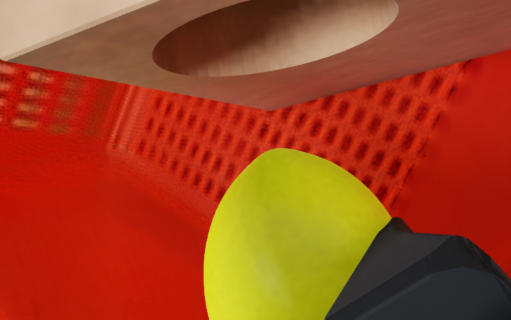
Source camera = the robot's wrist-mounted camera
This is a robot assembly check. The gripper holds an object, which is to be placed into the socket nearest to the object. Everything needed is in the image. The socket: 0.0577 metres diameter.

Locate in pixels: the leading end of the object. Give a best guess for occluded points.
(272, 149)
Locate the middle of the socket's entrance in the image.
(274, 41)
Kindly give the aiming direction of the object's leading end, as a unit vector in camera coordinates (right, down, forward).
[-0.26, -0.94, -0.21]
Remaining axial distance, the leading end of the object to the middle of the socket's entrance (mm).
24.7 mm
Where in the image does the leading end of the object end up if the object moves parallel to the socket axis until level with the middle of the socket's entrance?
(255, 53)
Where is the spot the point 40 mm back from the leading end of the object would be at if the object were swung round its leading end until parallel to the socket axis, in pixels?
(302, 312)
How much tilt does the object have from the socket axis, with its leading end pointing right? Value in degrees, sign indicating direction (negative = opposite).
-4
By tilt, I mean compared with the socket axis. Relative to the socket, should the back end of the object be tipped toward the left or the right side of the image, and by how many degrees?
Toward the left side, 4 degrees
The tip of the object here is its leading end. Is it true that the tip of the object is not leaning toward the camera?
No
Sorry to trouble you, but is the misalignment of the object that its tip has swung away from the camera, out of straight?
No
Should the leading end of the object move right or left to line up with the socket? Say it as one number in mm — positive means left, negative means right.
-5.2
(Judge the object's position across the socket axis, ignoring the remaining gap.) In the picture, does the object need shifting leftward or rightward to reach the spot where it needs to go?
It needs shifting rightward.
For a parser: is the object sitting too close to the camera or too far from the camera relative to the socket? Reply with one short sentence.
It is too far from the camera.
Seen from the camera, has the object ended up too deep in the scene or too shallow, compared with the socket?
Too deep
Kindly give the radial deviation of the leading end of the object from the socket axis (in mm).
8.7 mm
